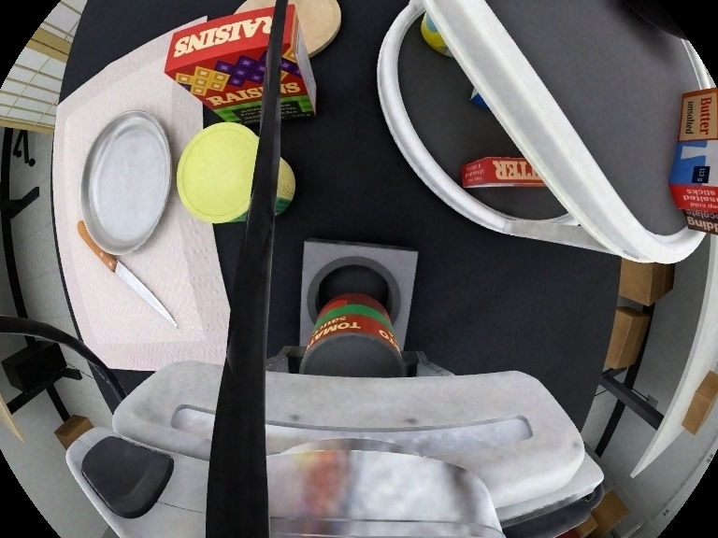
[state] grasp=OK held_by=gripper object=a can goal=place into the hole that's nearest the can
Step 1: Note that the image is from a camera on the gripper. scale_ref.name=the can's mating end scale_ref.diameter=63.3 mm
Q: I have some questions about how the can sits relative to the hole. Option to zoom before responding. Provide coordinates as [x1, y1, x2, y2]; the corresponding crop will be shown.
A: [240, 250, 440, 450]
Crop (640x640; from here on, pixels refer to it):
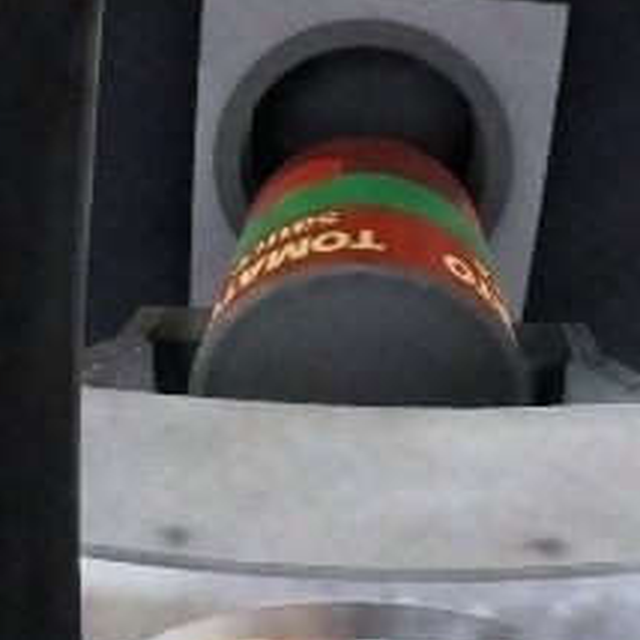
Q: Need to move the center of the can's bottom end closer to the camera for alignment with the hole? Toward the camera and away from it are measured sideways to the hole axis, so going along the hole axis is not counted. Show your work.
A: Leading end at (362, 250), hole at (363, 168)
Gap along the axis ≈ 8.3 mm
Pushed straight in, it lands at (362, 238)
Its miss has a component of 70.0 px farther from the camera
Scale that way ≈ 3.44 px/mm
Offset = 70.0 / 3.44 = 20.3 mm
Answer: yes
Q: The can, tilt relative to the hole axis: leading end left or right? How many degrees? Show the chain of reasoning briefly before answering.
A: Leading end at (362, 250)
50 mm back along its center line: (360, 341)
If it were straight, that would be at (366, 343)
The difference has a component of 5.5 px left
At about 4.68 px/mm, that's 5.5 / 4.68 = 1.2 mm
Its tail end leans asin(1.2 / 50) = 1° that way, so its leading end points right
Answer: 1 deg right
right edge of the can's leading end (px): (481, 245)
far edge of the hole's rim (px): (368, 281)
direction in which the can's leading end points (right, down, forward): [-0.01, -0.19, 0.98]
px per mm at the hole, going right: 3.7
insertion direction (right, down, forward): [-0.03, -0.20, 0.98]
